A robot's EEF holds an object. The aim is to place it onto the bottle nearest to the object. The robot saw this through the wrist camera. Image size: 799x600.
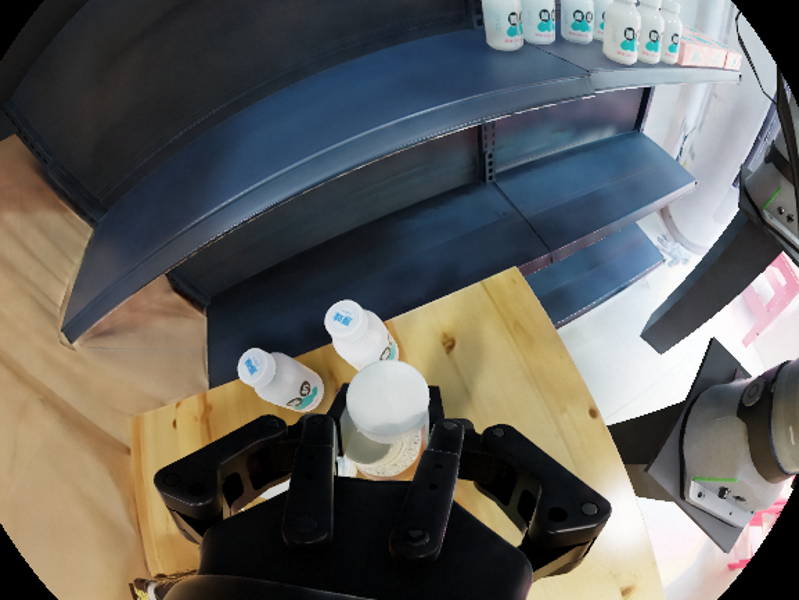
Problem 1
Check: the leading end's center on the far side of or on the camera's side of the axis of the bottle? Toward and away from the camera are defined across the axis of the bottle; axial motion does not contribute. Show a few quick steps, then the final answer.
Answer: Leading end at (389, 406), bottle at (365, 436)
Gap along the axis ≈ 10.1 mm
Pushed straight on, it lands at (394, 409)
Its miss has a component of 16.9 px towards the camera
Scale that way ≈ 1.81 px/mm
Offset = 16.9 / 1.81 = 9.3 mm
Answer: Camera's side
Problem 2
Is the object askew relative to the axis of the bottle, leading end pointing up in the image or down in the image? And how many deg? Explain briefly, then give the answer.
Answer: Leading end at (389, 406)
10 mm back along its center line: (388, 399)
If it were straight, that would be at (384, 403)
The difference has a component of 4.3 px up in the image
At about 2.09 px/mm, that's 4.3 / 2.09 = 2.1 mm
Its back end leans asin(2.1 / 10) = 12° that way, so its leading end points down in the image
Answer: Down, 12°
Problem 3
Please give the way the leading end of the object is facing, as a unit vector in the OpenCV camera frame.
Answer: [0.08, 0.63, 0.77]
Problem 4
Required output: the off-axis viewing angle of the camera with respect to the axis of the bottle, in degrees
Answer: 18°
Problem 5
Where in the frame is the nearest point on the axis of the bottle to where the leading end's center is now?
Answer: (359, 435)
